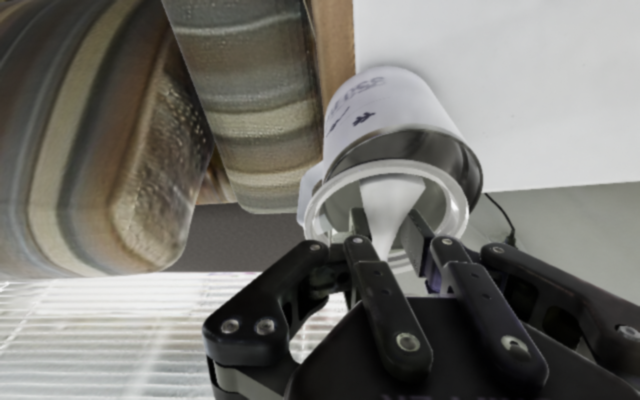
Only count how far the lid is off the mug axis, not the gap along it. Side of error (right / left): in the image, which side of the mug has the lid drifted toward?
Left

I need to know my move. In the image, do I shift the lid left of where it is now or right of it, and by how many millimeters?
Right of it, 12.2 mm

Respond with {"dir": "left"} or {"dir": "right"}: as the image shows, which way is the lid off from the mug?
{"dir": "left"}

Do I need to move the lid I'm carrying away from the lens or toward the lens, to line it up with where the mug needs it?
I need to move it toward the lens.

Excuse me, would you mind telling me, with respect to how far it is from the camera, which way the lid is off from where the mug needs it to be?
Too far from the camera

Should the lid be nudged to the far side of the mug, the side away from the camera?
No
